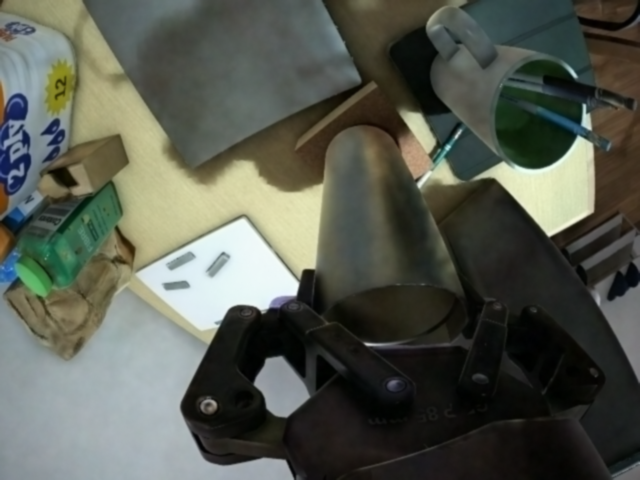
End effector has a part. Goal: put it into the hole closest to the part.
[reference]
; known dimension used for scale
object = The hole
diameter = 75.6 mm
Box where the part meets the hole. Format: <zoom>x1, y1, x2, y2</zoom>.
<zoom>170, 20, 520, 370</zoom>
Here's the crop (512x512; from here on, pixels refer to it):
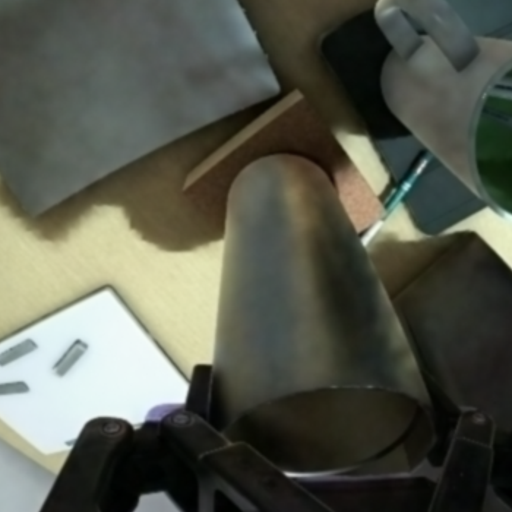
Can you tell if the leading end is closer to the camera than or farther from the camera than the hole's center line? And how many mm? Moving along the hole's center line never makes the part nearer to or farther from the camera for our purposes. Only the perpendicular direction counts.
closer, 7.5 mm
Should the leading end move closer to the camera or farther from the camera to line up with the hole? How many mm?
farther, 7.5 mm
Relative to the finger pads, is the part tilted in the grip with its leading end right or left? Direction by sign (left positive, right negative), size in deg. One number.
1
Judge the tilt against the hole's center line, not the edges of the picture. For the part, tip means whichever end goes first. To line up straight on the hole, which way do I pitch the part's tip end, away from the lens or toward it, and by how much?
Away from the lens, 2°
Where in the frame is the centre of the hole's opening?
[287, 199]
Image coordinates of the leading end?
[281, 203]
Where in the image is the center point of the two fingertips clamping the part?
[309, 377]
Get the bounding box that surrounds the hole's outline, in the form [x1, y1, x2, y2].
[236, 150, 339, 243]
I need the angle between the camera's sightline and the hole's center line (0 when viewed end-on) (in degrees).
24 deg
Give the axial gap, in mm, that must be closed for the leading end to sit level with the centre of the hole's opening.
Can't tell exactly at this size: probably 0 to 31 mm. A closer look would help.
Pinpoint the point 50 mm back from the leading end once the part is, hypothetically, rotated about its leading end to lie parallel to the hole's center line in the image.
[288, 239]
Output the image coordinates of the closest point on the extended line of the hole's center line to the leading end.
[290, 211]
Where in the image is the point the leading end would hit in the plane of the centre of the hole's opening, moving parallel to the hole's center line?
[279, 191]
